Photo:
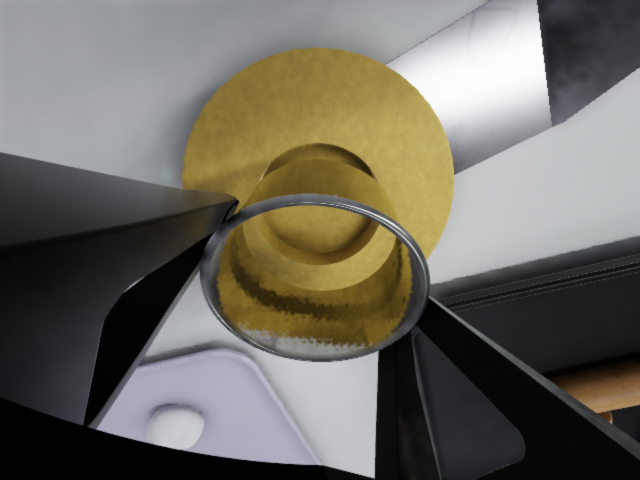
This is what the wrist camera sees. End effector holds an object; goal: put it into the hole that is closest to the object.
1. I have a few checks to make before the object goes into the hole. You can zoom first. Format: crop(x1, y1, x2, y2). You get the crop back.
crop(200, 60, 470, 330)
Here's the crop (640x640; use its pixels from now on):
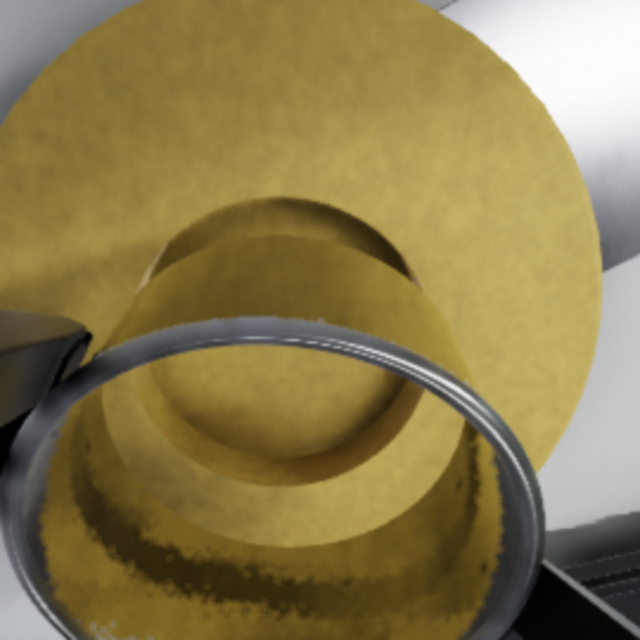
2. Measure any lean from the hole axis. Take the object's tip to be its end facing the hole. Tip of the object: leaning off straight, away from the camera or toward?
Toward
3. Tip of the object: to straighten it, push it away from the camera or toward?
Away
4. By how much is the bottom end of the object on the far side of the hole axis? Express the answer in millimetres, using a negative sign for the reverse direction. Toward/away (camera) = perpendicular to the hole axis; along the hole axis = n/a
1.0
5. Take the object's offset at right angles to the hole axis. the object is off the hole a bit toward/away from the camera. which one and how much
away, 1.0 mm
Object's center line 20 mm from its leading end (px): (275, 491)
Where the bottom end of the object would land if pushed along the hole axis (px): (282, 362)
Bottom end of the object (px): (282, 418)
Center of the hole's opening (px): (279, 358)
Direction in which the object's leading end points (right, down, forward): [0.05, -0.57, 0.82]
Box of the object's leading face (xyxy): [99, 236, 468, 547]
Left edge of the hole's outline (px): (127, 355)
